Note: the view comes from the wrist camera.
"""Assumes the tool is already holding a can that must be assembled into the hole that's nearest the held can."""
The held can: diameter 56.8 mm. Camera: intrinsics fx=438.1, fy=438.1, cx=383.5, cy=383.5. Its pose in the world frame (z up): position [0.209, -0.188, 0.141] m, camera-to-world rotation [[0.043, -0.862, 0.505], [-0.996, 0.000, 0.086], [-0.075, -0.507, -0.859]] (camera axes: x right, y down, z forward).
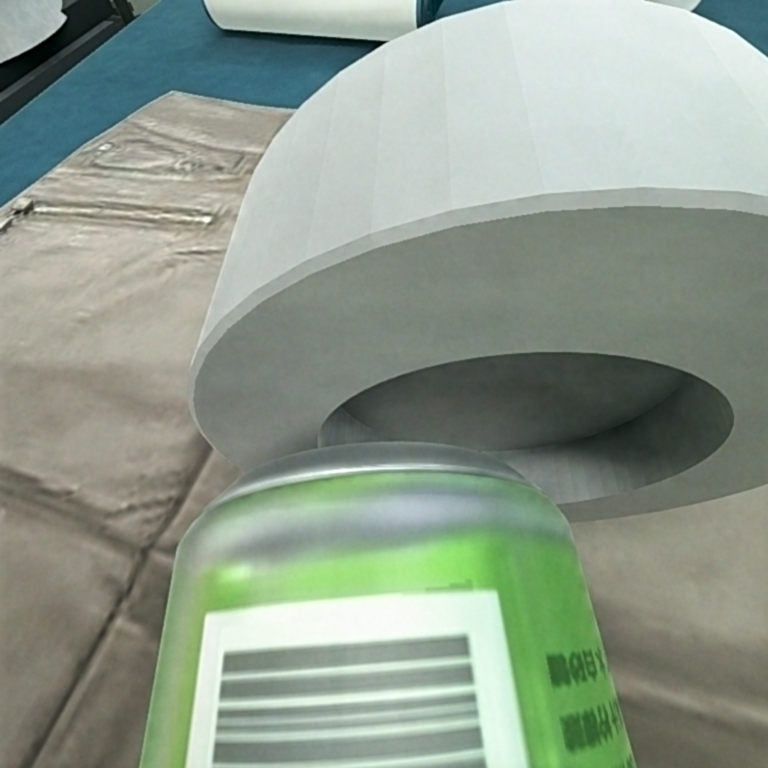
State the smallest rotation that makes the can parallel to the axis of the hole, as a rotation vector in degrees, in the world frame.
[0, 0, -6]

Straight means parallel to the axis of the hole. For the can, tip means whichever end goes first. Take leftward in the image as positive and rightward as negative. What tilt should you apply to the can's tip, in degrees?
-6°

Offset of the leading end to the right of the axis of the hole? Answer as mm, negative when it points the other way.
-20.9

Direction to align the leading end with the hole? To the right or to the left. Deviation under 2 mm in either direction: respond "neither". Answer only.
right

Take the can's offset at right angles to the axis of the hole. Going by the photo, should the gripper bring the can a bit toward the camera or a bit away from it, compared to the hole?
A bit toward the camera, 4.6 mm.
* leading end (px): (374, 496)
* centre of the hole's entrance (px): (504, 458)
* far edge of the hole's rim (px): (487, 507)
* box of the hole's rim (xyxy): [317, 353, 732, 507]
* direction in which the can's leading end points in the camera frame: [-0.06, -0.86, 0.51]
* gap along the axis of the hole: 4.9 mm
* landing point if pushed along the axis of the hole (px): (375, 467)
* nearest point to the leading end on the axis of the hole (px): (508, 489)
